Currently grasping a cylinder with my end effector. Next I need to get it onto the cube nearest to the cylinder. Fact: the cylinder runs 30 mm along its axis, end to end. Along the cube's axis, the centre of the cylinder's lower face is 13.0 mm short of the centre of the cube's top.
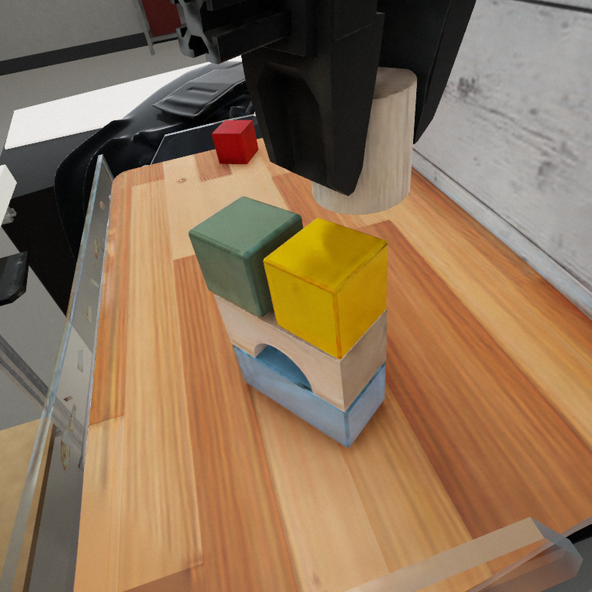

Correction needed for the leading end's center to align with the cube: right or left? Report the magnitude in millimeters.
left, 11.6 mm
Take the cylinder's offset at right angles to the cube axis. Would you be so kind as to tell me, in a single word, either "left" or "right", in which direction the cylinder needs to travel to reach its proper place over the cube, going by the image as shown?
left
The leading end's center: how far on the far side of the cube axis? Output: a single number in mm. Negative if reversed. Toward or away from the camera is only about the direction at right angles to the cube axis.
10.9
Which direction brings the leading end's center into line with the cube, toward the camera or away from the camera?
toward
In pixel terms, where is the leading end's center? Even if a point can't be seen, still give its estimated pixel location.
(360, 189)
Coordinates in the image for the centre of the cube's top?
(325, 249)
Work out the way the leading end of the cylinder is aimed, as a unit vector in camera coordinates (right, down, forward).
[0.12, 0.73, 0.67]
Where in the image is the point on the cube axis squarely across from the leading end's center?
(321, 212)
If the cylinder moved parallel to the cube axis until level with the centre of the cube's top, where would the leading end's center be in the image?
(361, 226)
